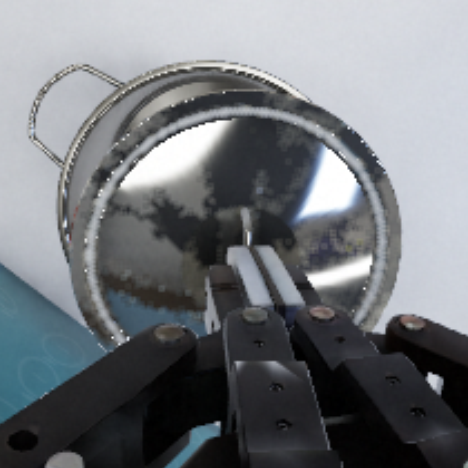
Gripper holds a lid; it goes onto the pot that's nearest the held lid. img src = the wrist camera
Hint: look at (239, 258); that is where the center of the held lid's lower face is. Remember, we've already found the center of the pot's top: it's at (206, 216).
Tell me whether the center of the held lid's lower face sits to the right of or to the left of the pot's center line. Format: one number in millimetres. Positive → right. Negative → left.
10.4
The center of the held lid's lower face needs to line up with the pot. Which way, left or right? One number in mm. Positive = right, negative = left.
-10.4
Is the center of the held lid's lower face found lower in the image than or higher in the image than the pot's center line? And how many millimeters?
Lower, 9.3 mm
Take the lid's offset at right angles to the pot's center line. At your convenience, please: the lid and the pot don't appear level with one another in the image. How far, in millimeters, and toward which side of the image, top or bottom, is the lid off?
Toward the bottom, 9.3 mm
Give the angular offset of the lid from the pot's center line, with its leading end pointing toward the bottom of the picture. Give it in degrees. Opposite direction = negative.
-5
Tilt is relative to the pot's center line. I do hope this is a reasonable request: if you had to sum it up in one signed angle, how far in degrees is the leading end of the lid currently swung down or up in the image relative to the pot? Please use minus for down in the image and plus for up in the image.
+5°
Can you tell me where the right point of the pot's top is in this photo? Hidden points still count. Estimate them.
(359, 223)
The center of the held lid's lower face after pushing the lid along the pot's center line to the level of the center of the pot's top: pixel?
(238, 246)
